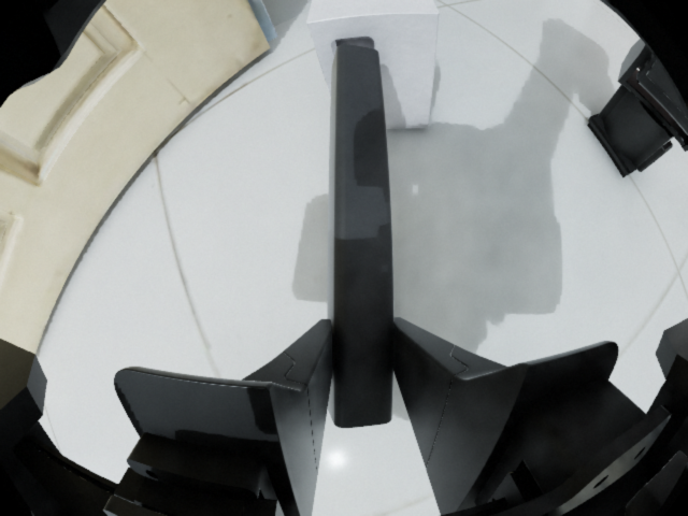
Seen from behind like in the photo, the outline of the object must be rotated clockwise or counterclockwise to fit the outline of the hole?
counterclockwise

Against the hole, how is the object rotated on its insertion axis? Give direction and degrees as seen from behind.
Clockwise 21°

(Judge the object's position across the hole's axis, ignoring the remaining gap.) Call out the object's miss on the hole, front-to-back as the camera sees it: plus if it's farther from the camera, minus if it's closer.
-6.4 mm

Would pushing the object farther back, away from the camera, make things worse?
No

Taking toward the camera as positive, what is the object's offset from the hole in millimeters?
6.4 mm

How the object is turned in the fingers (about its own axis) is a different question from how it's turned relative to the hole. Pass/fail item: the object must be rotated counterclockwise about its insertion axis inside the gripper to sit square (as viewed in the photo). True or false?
True

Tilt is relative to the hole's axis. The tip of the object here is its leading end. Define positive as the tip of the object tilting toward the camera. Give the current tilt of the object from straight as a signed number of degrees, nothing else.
4

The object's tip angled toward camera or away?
toward
